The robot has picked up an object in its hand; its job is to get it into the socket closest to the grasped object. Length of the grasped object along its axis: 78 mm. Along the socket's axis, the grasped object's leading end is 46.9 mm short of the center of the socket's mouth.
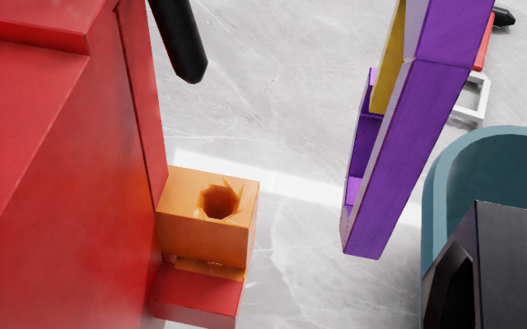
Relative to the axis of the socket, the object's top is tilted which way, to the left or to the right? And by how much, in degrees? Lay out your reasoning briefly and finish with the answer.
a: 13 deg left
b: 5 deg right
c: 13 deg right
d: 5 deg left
Leading end at (195, 79)
10 mm back along its center line: (182, 40)
If it were straight, that would be at (193, 43)
The difference has a component of 11.2 px to the left
At about 5.15 px/mm, that's 11.2 / 5.15 = 2.2 mm
Its top leans asin(2.2 / 10) = 13° that way, so its leading end points to the right
So: a

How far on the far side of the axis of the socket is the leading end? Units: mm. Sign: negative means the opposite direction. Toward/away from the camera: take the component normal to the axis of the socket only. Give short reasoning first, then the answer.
Leading end at (195, 79), socket at (218, 203)
Gap along the axis ≈ 46.9 mm
Pushed straight in, it lands at (202, 200)
Its miss has a component of 3.1 px further from the camera
Scale that way ≈ 3.03 px/mm
Offset = 3.1 / 3.03 = 1.0 mm
So: +1.0

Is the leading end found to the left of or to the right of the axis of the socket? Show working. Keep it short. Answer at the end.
Leading end at (195, 79), socket at (218, 203)
Gap along the axis ≈ 46.9 mm
Pushed straight in, it lands at (202, 200)
Its miss has a component of 15.4 px to the left
Scale that way ≈ 3.61 px/mm
Offset = 15.4 / 3.61 = 4.3 mm
So: Left
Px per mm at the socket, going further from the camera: 3.0
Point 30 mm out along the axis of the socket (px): (217, 134)
